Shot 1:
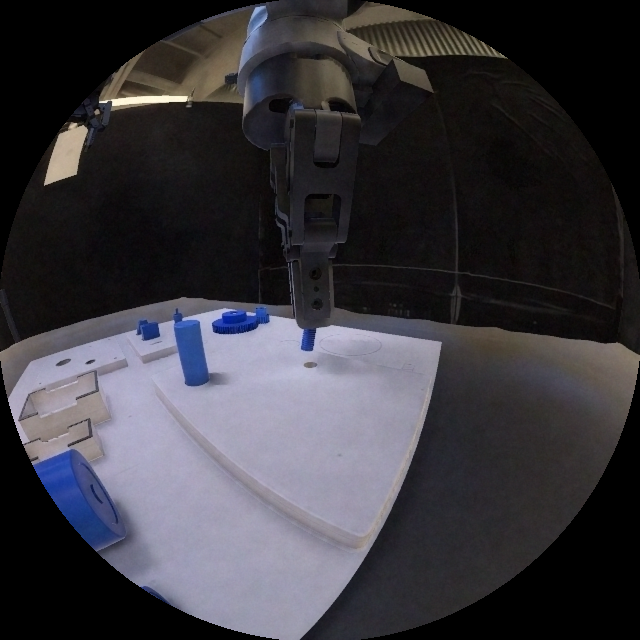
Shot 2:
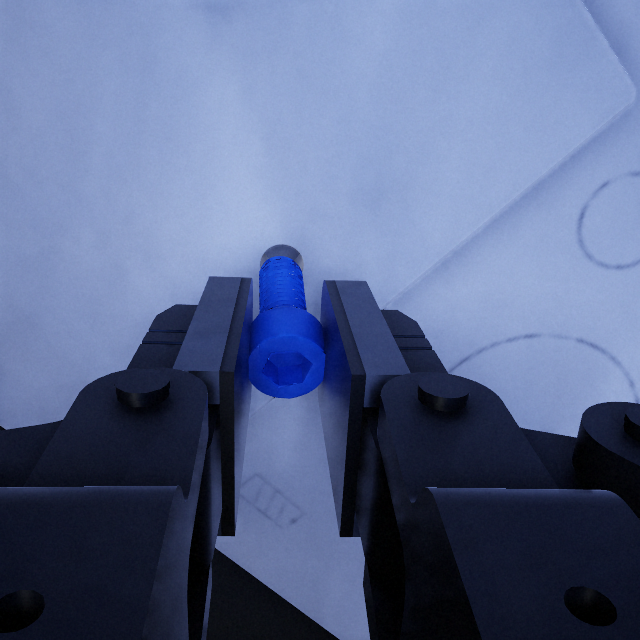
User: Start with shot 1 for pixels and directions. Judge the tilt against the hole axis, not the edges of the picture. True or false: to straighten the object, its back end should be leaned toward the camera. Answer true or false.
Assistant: true

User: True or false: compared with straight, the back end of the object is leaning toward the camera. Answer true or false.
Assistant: false

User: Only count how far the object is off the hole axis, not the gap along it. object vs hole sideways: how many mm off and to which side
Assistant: 2 mm, left

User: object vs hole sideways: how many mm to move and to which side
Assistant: 2 mm, right

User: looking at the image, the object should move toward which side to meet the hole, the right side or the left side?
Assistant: the right side

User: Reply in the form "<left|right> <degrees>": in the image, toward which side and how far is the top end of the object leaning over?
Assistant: right 10
